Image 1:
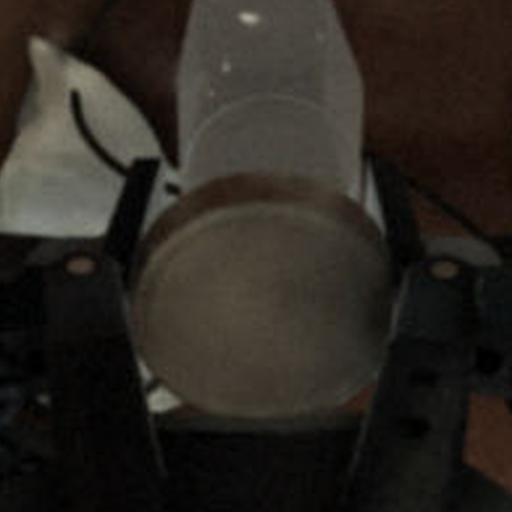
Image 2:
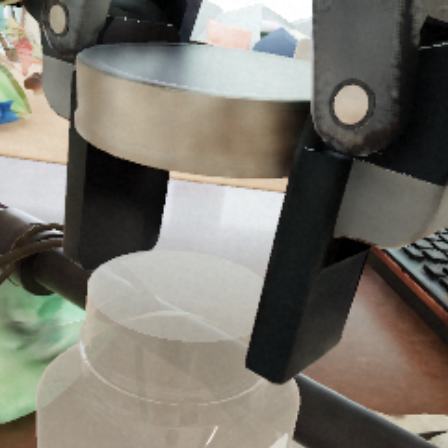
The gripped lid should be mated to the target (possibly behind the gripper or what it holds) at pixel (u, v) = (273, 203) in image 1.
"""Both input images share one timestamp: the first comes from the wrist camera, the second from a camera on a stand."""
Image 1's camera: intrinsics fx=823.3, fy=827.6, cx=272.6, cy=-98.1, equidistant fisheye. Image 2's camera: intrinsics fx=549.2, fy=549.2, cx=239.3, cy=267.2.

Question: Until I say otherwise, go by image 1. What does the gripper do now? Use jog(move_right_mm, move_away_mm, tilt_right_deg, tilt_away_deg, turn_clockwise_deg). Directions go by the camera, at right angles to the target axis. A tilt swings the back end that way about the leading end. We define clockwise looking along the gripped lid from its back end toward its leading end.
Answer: jog(2.1, -0.1, 0, 4, 0)

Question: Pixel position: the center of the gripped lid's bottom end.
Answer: (264, 289)

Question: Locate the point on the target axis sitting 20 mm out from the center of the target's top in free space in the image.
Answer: (275, 255)

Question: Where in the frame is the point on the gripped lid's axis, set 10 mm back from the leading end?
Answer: (264, 320)

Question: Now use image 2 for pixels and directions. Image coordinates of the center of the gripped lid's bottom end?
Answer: (216, 132)

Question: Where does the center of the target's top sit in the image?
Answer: (185, 289)

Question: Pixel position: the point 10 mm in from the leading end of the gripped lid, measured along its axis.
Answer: (222, 69)

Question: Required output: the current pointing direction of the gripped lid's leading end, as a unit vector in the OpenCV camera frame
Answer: [-0.11, 0.87, 0.48]

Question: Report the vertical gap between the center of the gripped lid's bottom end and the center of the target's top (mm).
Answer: 30.8

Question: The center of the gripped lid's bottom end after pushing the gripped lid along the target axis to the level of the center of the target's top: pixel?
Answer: (193, 293)

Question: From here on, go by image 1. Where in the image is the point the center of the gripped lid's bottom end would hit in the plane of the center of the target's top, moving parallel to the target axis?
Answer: (263, 203)

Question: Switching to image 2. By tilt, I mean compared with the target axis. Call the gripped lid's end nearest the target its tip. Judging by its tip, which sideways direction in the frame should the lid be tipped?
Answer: Left

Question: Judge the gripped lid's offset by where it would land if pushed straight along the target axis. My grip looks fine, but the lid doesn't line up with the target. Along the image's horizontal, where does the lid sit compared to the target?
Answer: To the right of it.

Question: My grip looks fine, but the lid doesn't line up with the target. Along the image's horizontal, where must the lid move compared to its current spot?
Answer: To the left of it.

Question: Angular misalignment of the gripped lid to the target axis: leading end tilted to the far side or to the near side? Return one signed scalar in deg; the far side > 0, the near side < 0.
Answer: 3

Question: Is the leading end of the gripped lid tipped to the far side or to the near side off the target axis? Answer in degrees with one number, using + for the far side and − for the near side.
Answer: 3
